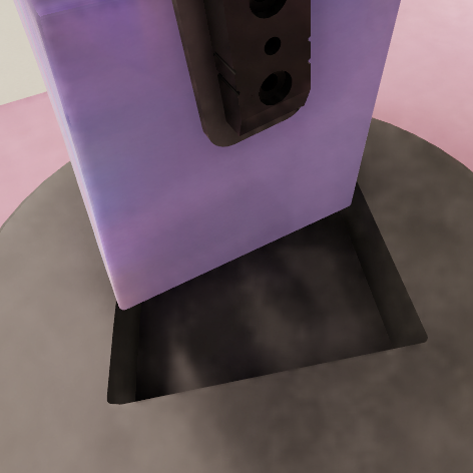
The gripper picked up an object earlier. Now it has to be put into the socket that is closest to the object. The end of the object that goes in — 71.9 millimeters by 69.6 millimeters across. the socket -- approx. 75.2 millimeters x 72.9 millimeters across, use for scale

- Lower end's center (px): (201, 178)
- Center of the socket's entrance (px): (252, 252)
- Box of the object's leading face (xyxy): [63, 91, 357, 313]
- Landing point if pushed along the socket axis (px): (202, 188)

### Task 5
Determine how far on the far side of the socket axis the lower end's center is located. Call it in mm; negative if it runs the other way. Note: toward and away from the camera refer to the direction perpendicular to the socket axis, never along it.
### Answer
29.0

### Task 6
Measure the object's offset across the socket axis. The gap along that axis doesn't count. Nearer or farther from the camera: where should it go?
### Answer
nearer

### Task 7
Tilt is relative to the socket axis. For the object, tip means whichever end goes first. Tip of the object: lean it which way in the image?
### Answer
Right

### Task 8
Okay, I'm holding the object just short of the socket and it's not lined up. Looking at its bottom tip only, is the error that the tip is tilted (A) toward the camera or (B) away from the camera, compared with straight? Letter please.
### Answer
B

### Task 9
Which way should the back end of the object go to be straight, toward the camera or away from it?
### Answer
Away from the camera, by 3°.

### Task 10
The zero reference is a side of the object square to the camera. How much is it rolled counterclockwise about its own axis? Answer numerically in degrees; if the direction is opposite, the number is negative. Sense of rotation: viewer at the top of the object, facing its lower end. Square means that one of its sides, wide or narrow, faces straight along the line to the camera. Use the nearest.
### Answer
18

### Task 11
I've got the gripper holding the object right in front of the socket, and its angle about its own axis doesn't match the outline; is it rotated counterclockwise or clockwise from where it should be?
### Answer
It's rotated 19° counterclockwise from where it should be.

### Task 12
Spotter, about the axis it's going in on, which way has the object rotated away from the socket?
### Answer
Counterclockwise

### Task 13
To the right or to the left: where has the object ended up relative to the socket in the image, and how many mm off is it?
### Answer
To the left, 12.5 mm

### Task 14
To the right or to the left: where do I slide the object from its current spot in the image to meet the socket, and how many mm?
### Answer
To the right, 12.5 mm
